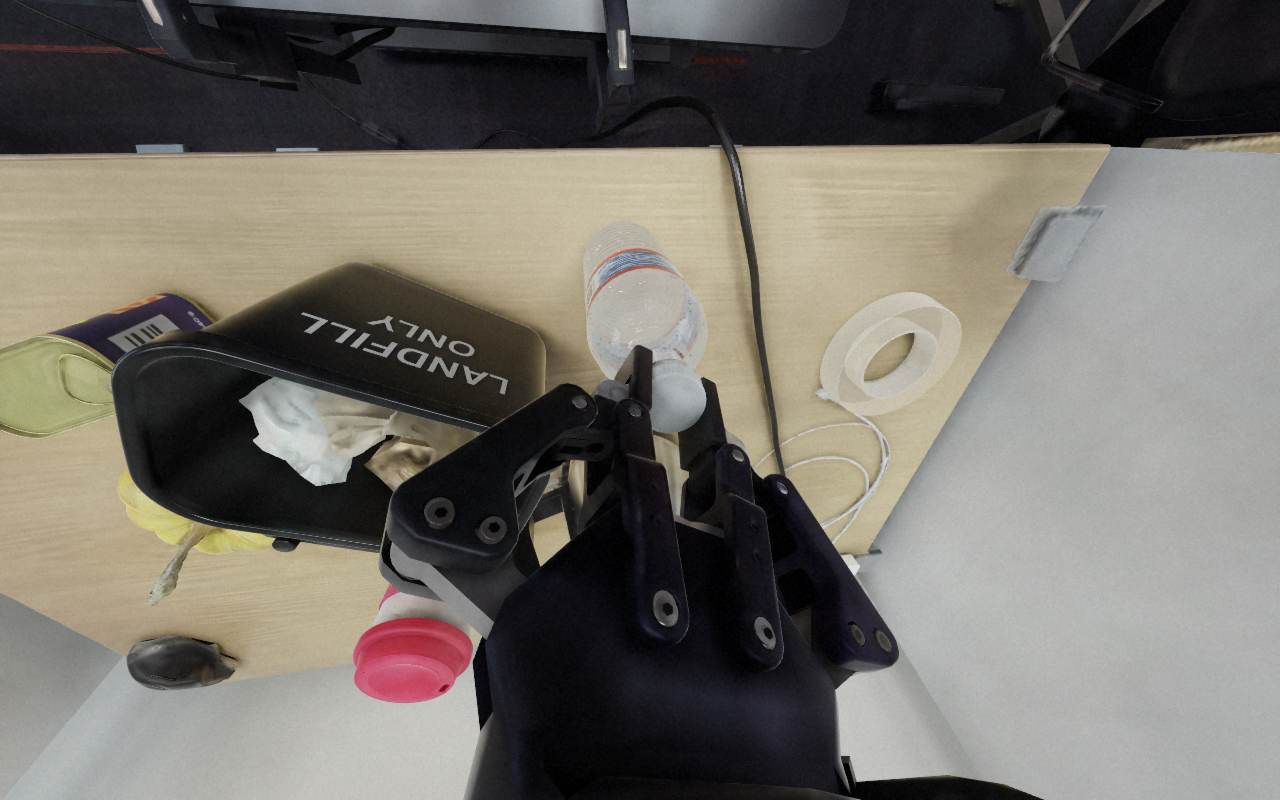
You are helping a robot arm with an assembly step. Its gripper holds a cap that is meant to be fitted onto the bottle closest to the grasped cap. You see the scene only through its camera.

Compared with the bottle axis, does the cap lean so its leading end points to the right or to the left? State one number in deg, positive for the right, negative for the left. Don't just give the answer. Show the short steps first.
Leading end at (667, 390)
10 mm back along its center line: (671, 402)
If it were straight, that would be at (672, 404)
The difference has a component of 0.1 px to the left
At about 2.55 px/mm, that's 0.1 / 2.55 = 0.0 mm
Its tail end leans asin(0.0 / 10) = 0° that way
Answer: 0

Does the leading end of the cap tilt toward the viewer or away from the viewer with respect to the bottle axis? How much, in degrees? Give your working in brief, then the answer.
Leading end at (667, 390)
10 mm back along its center line: (671, 402)
If it were straight, that would be at (672, 404)
The difference has a component of 2.7 px toward the viewer
At about 2.0 px/mm, that's 2.7 / 2.0 = 1.4 mm
Its tail end leans asin(1.4 / 10) = 8° that way, so its leading end points away from the viewer
Answer: Away, 8 degrees

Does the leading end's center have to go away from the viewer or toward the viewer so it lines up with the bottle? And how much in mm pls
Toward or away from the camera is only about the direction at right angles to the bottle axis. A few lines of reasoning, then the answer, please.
Leading end at (667, 390), bottle at (663, 379)
Gap along the axis ≈ 10.9 mm
Pushed straight on, it lands at (662, 376)
Its miss has a component of 3.2 px toward the viewer
Scale that way ≈ 1.88 px/mm
Offset = 3.2 / 1.88 = 1.7 mm
Answer: Away, 1.7 mm

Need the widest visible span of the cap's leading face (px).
69 px

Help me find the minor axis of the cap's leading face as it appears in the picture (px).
60 px

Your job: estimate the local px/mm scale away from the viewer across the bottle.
1.9

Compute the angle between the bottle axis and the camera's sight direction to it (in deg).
35 degrees

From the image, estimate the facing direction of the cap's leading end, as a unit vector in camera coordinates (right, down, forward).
[-0.09, -0.47, 0.88]

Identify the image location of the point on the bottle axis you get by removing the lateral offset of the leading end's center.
(668, 393)
